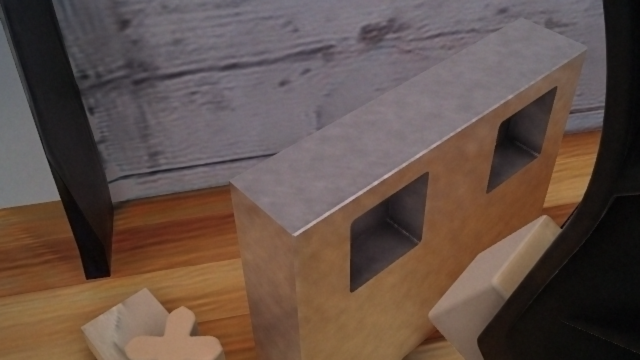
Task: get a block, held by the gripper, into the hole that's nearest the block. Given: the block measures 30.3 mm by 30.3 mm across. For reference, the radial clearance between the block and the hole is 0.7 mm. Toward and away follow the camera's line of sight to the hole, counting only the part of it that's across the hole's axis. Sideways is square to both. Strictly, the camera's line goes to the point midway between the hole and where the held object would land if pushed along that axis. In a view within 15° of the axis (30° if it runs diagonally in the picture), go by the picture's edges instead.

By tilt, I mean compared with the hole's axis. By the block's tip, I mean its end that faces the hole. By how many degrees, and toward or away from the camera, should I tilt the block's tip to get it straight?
30 degrees, away from the camera.
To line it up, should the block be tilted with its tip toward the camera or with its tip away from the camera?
Tilt it 30° with its tip away from the camera.
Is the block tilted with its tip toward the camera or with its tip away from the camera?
It's tilted 30° with its tip toward the camera.
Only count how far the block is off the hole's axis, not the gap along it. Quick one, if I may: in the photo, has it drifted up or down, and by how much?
Up, 8.7 mm
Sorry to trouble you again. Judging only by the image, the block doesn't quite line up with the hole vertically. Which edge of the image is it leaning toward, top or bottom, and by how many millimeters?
Top, 8.7 mm
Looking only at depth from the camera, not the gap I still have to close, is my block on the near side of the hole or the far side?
It's on the near side.
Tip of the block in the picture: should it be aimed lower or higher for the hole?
lower
